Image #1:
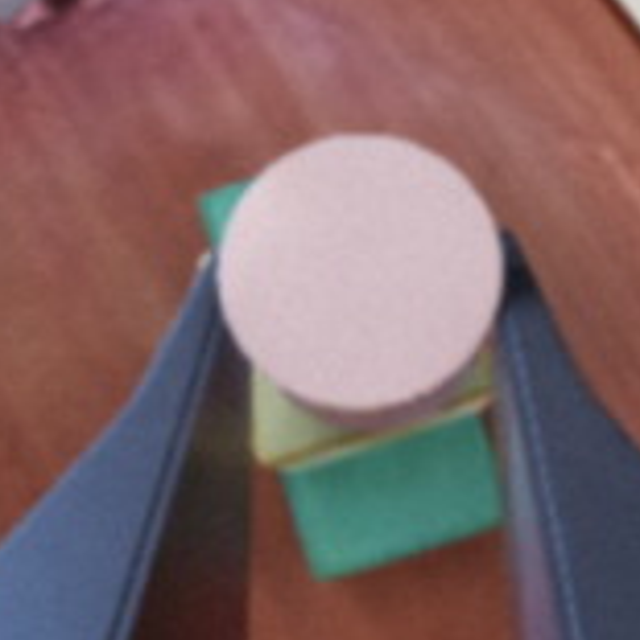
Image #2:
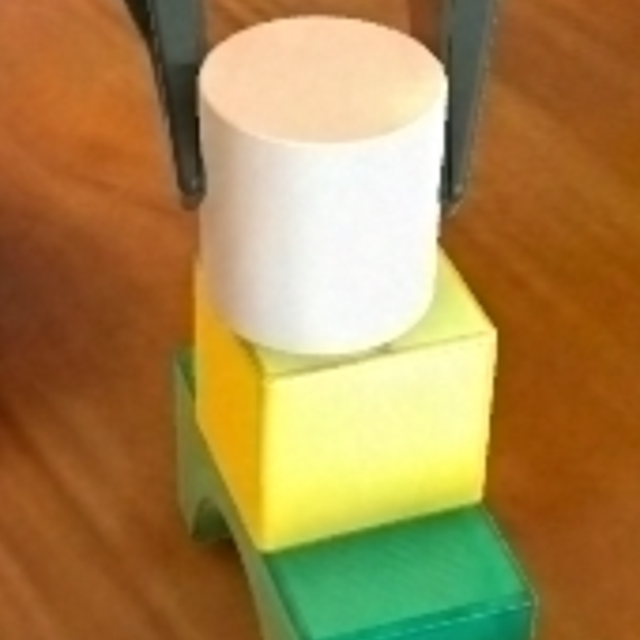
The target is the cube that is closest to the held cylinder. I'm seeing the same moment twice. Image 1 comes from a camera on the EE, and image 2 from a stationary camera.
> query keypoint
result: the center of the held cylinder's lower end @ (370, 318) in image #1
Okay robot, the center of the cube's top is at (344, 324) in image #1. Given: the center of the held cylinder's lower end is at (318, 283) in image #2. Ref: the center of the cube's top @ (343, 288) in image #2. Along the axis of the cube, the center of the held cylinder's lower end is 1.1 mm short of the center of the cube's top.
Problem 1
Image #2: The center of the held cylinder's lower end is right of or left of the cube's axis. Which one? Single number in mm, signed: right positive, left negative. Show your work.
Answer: Lower end at (318, 283), cube at (343, 288)
Gap along the axis ≈ 1.1 mm
Pushed straight on, it lands at (317, 290)
Its miss has a component of 25.8 px left
Scale that way ≈ 8.08 px/mm
Offset = 25.8 / 8.08 = 3.2 mm
Answer: -3.2
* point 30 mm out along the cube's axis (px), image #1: (328, 281)
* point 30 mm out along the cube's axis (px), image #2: (350, 78)
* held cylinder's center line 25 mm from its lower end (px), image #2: (322, 112)
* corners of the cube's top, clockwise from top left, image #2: (189, 246), (416, 204), (506, 332), (261, 384)
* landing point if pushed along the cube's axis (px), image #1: (370, 319)
